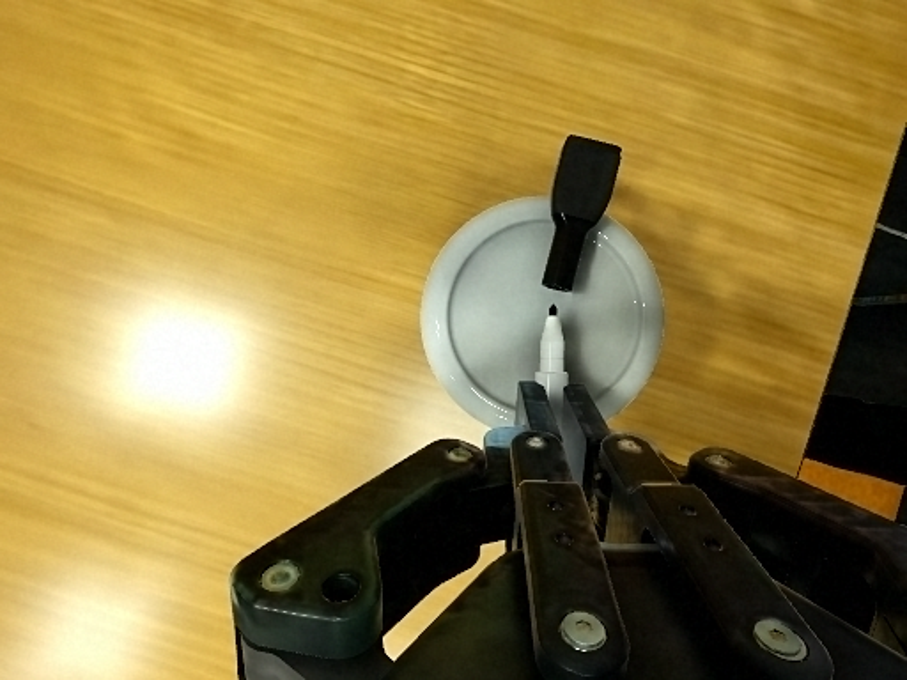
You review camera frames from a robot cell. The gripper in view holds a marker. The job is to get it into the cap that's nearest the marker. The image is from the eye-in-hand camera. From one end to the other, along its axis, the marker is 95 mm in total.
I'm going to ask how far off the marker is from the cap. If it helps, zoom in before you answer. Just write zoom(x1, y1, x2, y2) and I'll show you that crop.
zoom(430, 250, 610, 430)
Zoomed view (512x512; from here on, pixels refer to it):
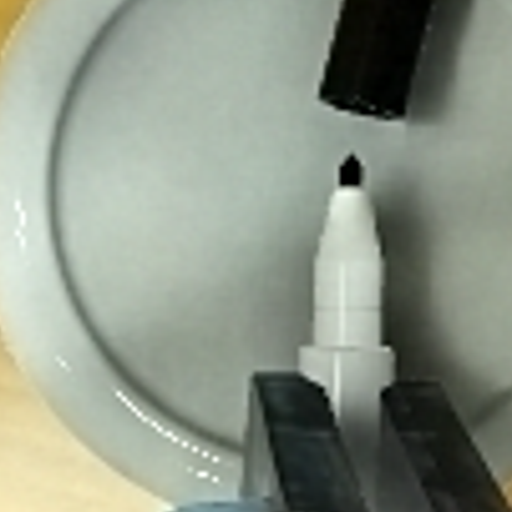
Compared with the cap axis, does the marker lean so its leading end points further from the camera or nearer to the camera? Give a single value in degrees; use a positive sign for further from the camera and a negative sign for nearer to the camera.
0
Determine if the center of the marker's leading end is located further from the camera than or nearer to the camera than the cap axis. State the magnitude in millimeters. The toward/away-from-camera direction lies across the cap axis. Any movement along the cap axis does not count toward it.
Can't tell exactly from this view: probably between 12.0 mm nearer and 6.0 mm further. I'd look again from closer, or from another side.
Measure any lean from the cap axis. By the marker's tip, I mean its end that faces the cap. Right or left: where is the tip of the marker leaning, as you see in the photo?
left
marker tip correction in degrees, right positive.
13
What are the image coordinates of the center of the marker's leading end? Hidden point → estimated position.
(351, 152)
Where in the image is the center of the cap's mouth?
(360, 109)
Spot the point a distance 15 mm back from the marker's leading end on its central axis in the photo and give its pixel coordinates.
(348, 290)
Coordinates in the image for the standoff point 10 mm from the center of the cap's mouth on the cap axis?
(337, 196)
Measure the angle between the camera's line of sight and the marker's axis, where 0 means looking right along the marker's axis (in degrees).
84
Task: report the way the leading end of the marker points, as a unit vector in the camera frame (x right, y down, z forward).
[0.03, -1.00, 0.04]
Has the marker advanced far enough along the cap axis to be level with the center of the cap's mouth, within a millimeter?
No
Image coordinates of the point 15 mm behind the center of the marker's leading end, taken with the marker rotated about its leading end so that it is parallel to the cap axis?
(317, 286)
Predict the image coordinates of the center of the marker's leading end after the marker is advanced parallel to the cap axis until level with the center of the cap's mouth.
(363, 104)
